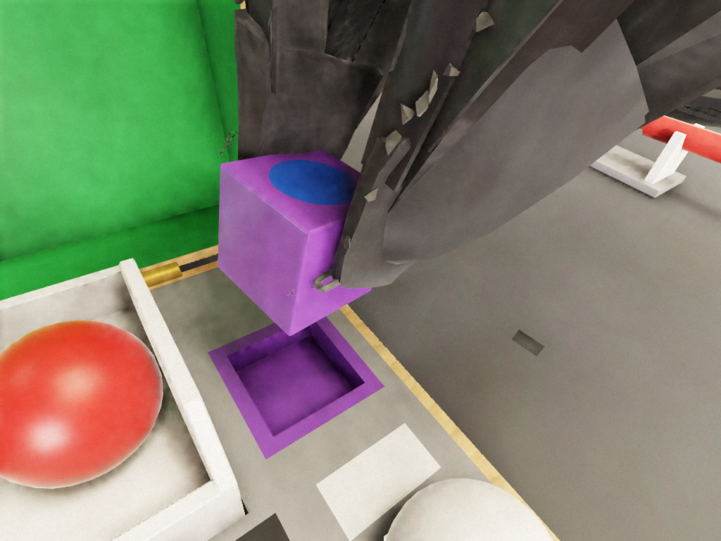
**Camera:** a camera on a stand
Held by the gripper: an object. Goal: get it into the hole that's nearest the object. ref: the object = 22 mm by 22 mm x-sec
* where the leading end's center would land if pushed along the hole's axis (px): [296, 369]

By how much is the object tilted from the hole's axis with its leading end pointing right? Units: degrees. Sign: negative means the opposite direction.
-8

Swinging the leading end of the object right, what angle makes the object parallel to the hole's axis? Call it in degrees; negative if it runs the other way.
+8
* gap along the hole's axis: 30.9 mm

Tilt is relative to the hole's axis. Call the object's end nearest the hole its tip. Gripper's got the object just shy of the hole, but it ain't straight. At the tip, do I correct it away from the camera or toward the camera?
Away

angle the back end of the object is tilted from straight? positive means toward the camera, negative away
-3°
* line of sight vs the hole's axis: 34°
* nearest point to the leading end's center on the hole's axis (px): [295, 279]
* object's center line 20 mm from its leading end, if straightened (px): [296, 192]
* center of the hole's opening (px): [295, 369]
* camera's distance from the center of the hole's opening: 10.6 cm
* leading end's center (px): [296, 279]
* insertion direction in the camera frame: [-0.10, 0.74, 0.67]

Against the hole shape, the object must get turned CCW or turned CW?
CW
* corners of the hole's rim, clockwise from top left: [227, 354], [313, 316], [365, 384], [272, 437]
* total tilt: 8°
